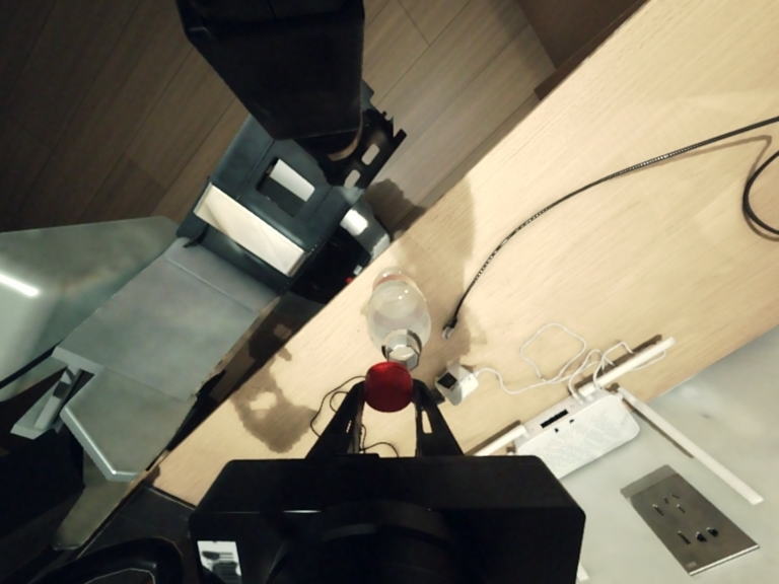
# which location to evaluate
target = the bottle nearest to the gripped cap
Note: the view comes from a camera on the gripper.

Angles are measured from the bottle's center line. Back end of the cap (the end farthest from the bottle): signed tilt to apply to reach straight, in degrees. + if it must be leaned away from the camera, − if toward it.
-13°
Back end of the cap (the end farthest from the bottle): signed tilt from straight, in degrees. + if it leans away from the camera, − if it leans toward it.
13°
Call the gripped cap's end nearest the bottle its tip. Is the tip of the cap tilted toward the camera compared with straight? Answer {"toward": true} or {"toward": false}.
{"toward": true}
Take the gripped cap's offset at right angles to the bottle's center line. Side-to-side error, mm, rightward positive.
-11.3 mm
